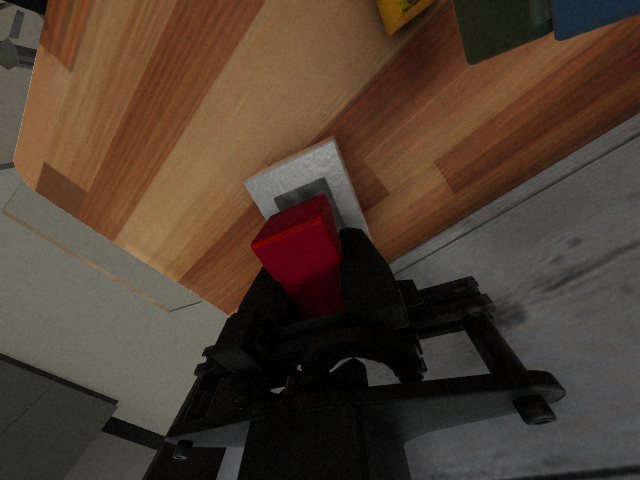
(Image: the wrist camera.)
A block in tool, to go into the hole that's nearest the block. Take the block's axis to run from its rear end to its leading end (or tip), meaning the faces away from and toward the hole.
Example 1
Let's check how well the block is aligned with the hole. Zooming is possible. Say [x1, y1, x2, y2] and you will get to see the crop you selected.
[210, 120, 400, 310]
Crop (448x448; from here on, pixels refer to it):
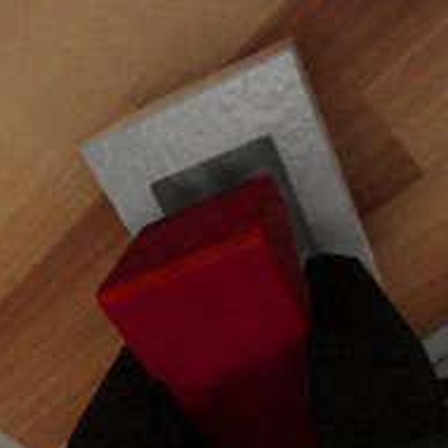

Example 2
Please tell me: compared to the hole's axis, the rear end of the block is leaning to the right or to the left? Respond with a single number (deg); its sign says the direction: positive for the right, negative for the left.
1

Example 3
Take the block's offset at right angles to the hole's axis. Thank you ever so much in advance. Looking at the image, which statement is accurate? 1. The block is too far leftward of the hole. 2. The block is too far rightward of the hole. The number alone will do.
2

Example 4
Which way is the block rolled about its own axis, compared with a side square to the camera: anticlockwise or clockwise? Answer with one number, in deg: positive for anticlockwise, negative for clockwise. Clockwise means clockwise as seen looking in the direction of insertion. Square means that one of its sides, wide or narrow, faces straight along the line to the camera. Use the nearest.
29

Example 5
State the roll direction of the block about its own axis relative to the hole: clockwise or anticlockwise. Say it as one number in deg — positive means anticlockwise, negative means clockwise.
1

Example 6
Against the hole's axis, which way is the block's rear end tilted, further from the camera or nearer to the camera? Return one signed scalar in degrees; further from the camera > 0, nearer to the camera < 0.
0
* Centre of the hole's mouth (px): (260, 269)
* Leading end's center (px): (264, 309)
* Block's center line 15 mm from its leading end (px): (260, 349)
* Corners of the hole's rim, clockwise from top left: (147, 184), (270, 132), (357, 342), (253, 372)
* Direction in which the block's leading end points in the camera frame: [0.06, -0.50, 0.86]
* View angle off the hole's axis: 29°
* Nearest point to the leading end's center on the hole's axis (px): (256, 299)
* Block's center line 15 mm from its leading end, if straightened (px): (259, 349)
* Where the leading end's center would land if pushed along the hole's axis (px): (267, 278)
